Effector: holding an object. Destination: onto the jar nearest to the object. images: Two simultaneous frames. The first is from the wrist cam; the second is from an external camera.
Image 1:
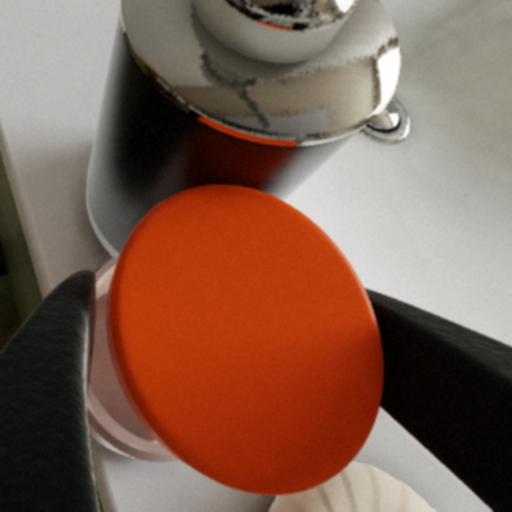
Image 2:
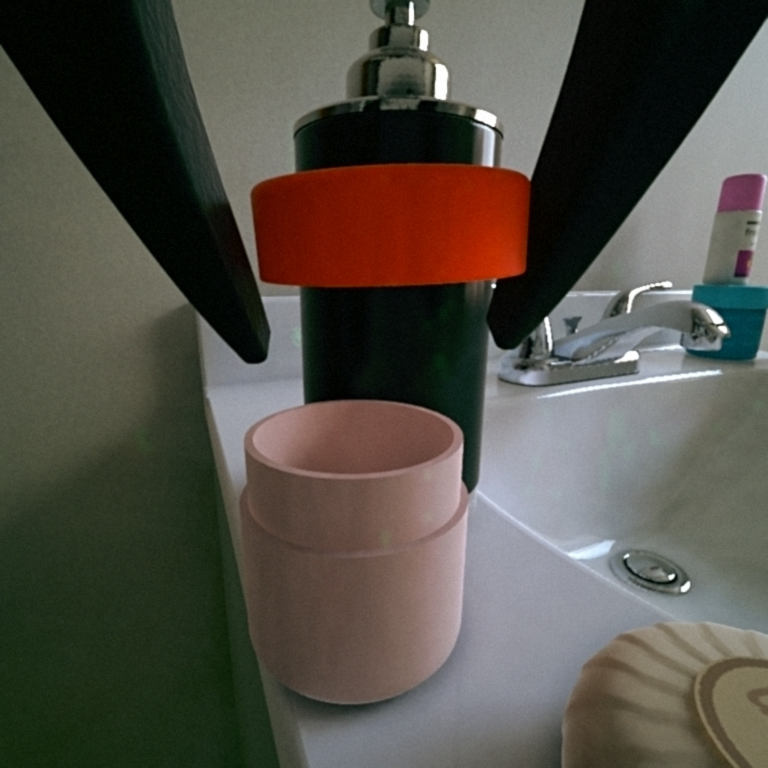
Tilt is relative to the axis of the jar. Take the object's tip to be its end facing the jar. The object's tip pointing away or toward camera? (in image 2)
away
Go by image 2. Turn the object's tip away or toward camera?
toward
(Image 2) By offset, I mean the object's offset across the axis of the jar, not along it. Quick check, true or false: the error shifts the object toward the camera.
True
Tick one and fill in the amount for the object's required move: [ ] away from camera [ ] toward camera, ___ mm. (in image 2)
Away from camera, 0.7 mm
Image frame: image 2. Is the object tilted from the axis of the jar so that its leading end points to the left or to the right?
right
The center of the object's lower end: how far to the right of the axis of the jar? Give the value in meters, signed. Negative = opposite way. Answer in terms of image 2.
0.0081
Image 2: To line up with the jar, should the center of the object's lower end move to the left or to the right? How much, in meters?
left, 0.0081 m
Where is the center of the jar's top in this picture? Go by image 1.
(160, 340)
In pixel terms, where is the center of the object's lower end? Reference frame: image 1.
(223, 324)
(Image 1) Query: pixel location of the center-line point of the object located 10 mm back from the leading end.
(235, 319)
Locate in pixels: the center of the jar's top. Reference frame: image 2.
(355, 430)
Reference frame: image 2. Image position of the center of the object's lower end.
(391, 274)
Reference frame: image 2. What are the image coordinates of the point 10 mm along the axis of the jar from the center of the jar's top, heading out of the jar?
(354, 389)
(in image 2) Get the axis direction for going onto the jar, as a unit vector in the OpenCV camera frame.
[-0.01, 0.97, 0.25]
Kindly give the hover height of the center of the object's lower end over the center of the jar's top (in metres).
0.0359 m
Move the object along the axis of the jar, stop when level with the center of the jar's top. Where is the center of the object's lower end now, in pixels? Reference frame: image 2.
(389, 431)
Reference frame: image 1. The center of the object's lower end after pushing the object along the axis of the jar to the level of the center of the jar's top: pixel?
(188, 344)
